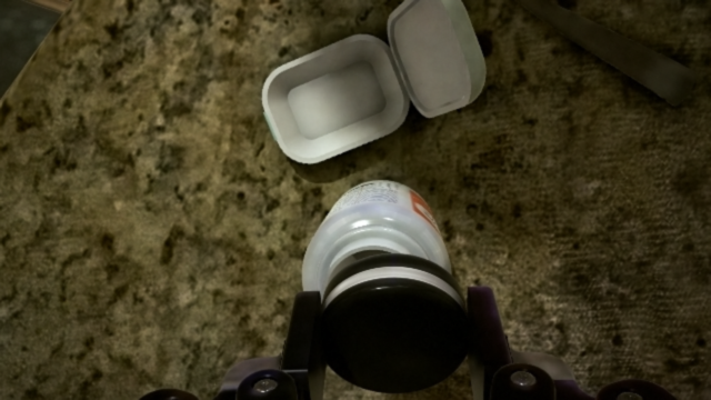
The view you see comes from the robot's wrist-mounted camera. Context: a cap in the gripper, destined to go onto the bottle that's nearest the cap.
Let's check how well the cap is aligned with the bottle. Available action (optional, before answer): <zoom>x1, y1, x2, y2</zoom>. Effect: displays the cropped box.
<zoom>260, 150, 510, 400</zoom>
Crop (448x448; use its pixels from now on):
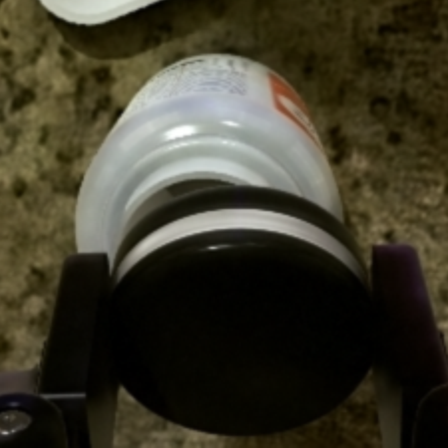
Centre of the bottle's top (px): [203, 265]
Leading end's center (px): [238, 282]
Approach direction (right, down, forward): [0.06, -0.13, 0.99]
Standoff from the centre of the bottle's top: 10.3 mm
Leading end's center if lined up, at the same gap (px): [201, 283]
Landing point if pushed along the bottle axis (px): [239, 264]
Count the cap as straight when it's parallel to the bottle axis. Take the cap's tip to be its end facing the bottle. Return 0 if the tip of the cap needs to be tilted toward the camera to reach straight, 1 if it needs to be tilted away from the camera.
1
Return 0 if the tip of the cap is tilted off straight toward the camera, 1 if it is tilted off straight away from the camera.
0
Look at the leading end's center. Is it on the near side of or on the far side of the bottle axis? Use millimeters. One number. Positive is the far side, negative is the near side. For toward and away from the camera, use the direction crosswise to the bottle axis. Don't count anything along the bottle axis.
-0.6
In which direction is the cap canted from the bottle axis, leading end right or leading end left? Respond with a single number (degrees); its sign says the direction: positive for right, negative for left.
-2.3
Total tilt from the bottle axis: 26.4°
